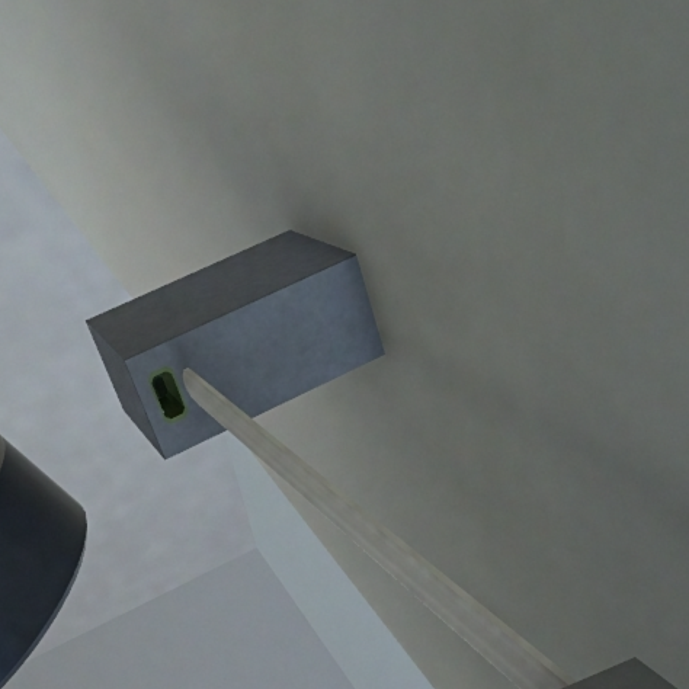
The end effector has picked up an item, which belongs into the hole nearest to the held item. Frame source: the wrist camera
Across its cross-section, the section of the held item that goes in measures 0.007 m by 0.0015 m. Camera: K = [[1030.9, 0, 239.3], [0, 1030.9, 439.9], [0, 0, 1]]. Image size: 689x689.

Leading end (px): [187, 380]
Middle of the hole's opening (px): [168, 395]
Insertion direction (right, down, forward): [-0.35, -0.32, 0.88]
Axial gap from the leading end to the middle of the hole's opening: 5 mm
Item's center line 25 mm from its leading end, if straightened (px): [229, 418]
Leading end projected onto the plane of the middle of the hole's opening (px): [180, 374]
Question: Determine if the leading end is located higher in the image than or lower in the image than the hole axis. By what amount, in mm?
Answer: 4 mm higher
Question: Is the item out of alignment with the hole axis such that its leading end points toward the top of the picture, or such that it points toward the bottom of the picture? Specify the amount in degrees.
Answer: 0°
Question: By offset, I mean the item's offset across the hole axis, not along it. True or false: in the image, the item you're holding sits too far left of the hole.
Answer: False
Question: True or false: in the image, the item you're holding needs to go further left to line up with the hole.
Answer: True
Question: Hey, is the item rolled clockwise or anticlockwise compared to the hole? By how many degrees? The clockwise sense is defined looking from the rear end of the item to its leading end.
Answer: 4° clockwise
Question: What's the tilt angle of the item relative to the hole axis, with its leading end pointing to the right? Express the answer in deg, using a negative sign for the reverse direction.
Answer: -1
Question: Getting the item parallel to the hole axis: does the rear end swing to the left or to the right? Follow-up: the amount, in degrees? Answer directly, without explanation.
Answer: 1° left
